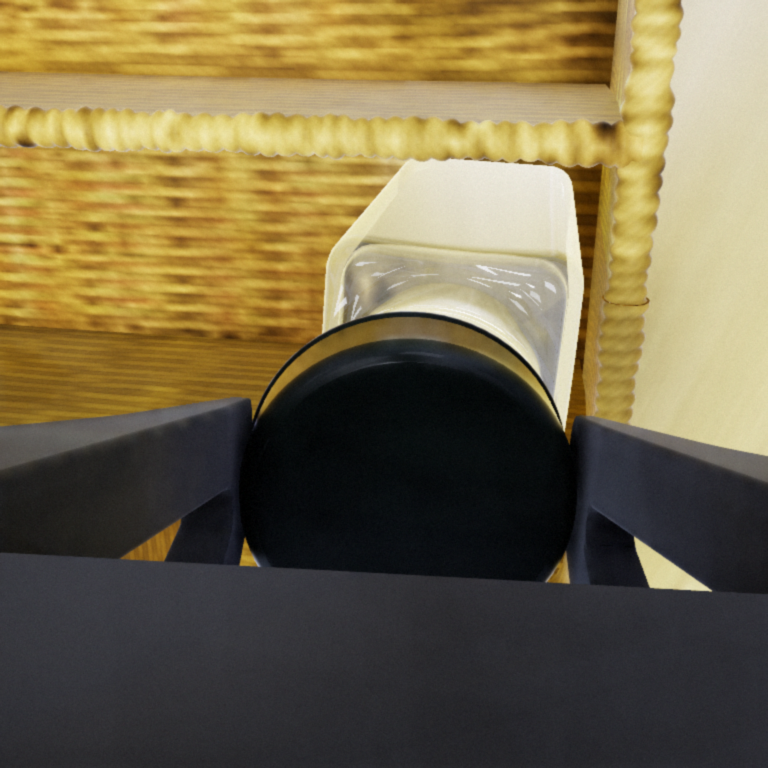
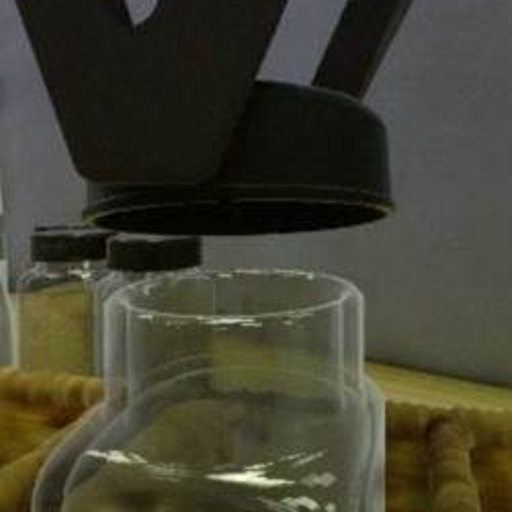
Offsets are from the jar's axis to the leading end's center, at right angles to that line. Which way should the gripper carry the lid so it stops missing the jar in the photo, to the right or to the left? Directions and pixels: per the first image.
It should carry it to the right.
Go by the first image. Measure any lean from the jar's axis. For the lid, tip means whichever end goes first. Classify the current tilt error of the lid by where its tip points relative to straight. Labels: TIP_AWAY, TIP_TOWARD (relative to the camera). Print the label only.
TIP_AWAY
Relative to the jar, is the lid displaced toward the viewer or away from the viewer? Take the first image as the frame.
Away from the viewer
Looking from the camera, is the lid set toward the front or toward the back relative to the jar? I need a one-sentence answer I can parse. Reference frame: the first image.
It is set toward the back.
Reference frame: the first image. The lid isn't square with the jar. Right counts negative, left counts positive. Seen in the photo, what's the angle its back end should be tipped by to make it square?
8°
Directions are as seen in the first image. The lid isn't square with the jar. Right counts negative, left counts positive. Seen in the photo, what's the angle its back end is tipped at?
-8°
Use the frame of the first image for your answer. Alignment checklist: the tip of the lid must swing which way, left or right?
right
